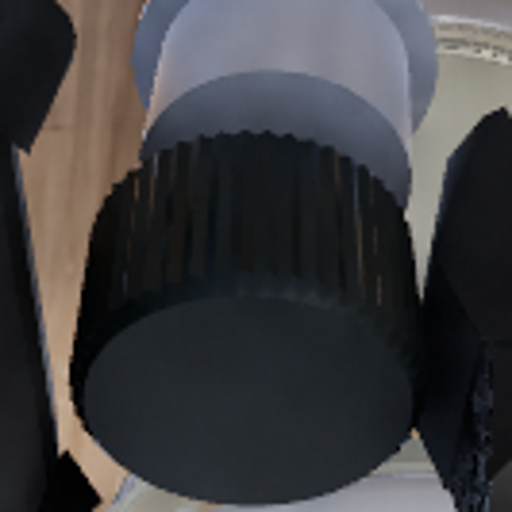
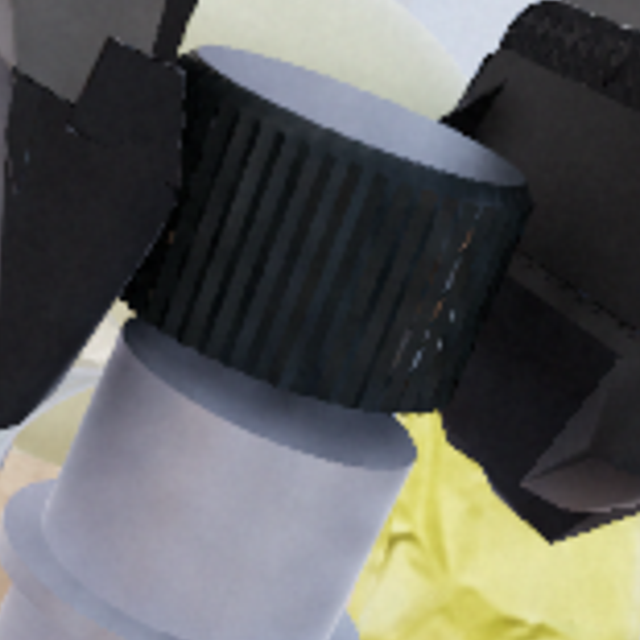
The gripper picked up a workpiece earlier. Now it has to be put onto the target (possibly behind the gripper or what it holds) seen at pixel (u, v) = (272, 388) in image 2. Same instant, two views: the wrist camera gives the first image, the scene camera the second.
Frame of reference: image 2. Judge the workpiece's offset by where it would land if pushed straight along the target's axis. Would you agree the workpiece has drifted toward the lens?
No

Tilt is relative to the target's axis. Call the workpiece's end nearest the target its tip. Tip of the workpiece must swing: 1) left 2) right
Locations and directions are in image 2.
1

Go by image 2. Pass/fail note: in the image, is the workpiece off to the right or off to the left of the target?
Off to the left
